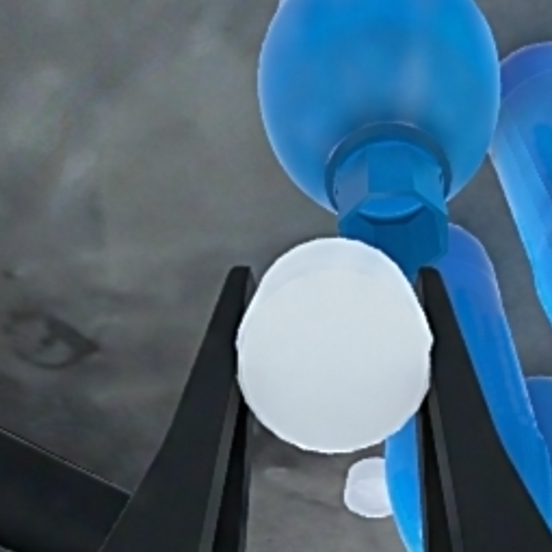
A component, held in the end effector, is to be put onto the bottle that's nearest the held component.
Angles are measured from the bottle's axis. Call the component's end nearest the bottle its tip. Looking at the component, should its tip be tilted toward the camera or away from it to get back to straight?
toward

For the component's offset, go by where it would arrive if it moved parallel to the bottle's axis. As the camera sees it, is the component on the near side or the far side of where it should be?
the near side

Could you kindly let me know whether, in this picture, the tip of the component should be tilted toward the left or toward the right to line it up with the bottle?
The tip should be tilted toward the right.

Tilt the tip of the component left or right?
Right

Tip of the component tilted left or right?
Left

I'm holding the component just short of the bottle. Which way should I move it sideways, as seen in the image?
Right.

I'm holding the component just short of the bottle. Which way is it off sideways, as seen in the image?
Left.

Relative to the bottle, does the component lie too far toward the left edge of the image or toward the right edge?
It lies too far toward the left edge.
